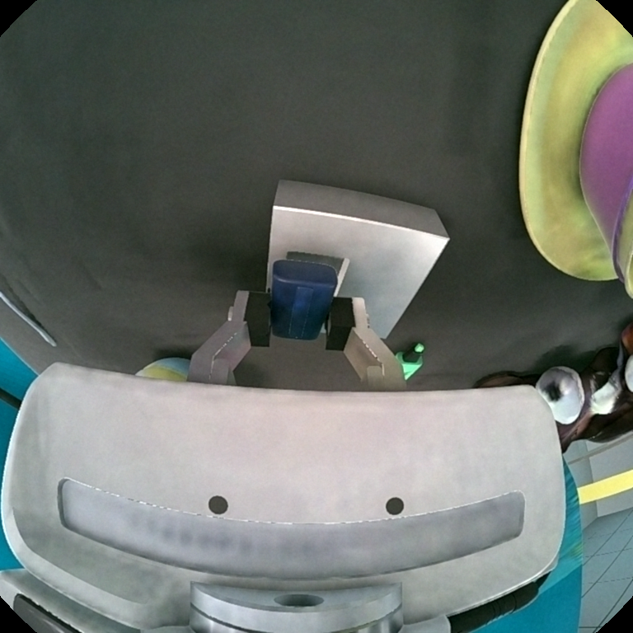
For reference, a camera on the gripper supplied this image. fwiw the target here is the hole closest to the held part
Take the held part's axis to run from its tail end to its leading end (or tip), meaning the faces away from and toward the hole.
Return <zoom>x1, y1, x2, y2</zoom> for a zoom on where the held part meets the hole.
<zoom>230, 180, 400, 350</zoom>
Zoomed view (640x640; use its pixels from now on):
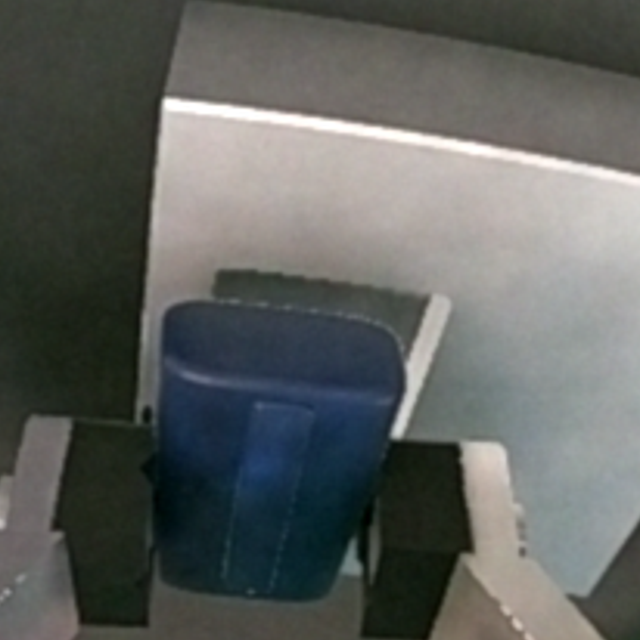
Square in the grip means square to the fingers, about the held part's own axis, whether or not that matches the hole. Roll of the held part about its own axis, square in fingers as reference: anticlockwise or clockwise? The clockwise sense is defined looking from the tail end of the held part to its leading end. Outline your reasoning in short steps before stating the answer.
Across its leading end, its midline runs from (162, 412) to (359, 434)
Square in the fingers, that would run from (162, 416) to (360, 430)
So it's rolled about 3° clockwise
Answer: Clockwise
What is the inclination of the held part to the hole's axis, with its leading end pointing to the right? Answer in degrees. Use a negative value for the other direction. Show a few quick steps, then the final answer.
Leading end at (261, 423)
10 mm back along its center line: (258, 489)
If it were straight, that would be at (258, 491)
The difference has a component of 0.2 px to the left
At about 9.14 px/mm, that's 0.2 / 9.14 = 0.0 mm
Its tail end leans asin(0.0 / 10) = 0° that way
Answer: 0
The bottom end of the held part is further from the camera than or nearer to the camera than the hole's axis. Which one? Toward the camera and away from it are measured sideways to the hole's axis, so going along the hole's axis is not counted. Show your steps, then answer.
Leading end at (261, 423), hole at (306, 400)
Gap along the axis ≈ 6.9 mm
Pushed straight in, it lands at (264, 380)
Its miss has a component of 19.1 px nearer to the camera
Scale that way ≈ 5.6 px/mm
Offset = 19.1 / 5.6 = 3.4 mm
Answer: Nearer
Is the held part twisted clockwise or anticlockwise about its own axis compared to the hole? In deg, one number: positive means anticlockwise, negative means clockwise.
1
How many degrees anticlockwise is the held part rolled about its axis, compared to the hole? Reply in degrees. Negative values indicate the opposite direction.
1
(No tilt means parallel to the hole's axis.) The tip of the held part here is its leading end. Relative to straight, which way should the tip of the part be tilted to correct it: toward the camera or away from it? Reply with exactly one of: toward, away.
toward
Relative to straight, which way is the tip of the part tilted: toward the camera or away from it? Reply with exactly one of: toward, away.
away
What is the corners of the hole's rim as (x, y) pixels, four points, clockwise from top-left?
(215, 265), (454, 297), (378, 507), (186, 486)
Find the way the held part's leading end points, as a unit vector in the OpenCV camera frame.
[0.00, -0.78, 0.63]
